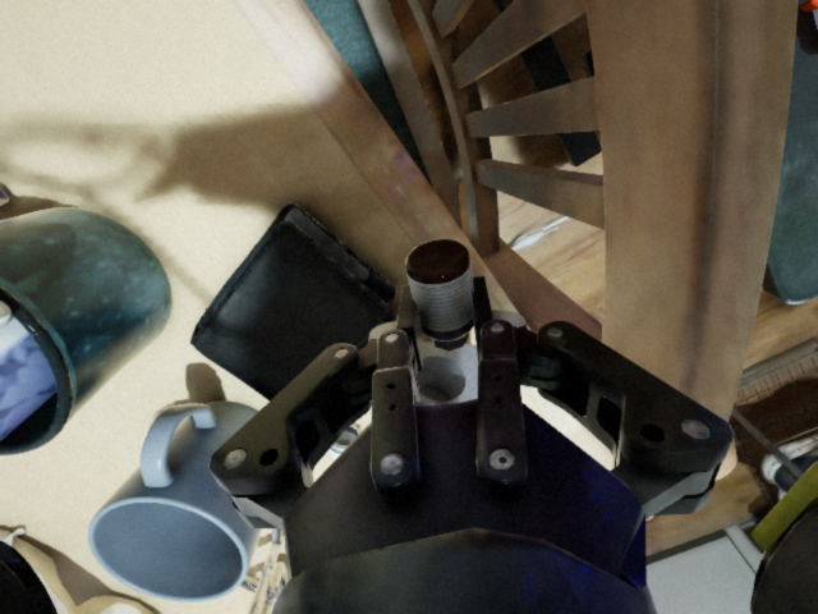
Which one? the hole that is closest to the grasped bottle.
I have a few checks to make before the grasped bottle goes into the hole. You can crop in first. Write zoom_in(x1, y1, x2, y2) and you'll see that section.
zoom_in(350, 220, 590, 460)
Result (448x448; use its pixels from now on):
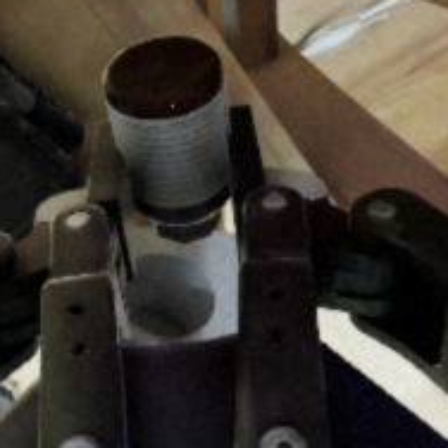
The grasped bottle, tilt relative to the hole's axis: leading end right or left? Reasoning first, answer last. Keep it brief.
Leading end at (186, 217)
30 mm back along its center line: (171, 127)
If it were straight, that would be at (210, 130)
The difference has a component of 38.8 px left
At about 4.42 px/mm, that's 38.8 / 4.42 = 8.8 mm
Its back end leans asin(8.8 / 30) = 17° that way, so its leading end points right
Final answer: Right
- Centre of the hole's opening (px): (165, 293)
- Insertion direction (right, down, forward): [-0.12, 0.70, 0.70]
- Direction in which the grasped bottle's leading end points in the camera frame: [0.18, 0.73, 0.66]
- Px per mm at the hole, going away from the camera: 2.9
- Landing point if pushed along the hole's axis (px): (164, 292)
